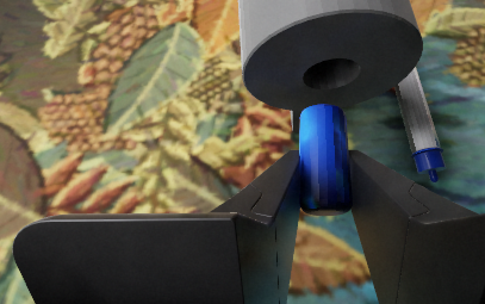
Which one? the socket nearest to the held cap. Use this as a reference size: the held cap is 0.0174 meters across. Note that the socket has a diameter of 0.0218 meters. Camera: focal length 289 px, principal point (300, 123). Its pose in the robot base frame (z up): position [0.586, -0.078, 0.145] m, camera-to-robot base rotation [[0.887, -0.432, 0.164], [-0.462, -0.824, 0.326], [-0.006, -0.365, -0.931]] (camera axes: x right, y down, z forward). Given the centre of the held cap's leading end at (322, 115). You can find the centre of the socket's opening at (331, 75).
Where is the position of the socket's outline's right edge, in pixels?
(360, 69)

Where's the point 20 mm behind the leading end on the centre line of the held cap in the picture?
(324, 165)

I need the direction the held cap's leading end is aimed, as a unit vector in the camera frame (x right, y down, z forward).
[0.00, -0.90, 0.44]

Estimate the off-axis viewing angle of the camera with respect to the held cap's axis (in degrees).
61.9

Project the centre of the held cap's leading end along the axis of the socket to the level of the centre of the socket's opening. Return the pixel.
(317, 85)

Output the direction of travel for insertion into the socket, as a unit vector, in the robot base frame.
[0.35, 0.94, 0.00]

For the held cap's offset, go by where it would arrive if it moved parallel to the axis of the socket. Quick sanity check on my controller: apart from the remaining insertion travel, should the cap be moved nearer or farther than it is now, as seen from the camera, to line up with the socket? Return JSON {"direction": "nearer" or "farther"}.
{"direction": "nearer"}

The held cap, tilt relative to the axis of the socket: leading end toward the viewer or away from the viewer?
away

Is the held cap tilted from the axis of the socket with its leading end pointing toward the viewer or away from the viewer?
away

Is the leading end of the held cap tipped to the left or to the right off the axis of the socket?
right

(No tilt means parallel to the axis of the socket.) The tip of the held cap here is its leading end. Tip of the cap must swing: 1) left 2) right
1

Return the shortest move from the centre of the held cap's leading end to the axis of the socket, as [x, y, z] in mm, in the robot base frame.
[4.5, -1.7, 6.4]

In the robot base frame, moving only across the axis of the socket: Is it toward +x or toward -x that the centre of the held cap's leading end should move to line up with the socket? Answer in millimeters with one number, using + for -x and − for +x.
-5

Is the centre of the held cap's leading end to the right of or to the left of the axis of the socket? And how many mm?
6 mm left

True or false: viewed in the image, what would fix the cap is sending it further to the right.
True

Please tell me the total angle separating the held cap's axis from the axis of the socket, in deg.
8.5
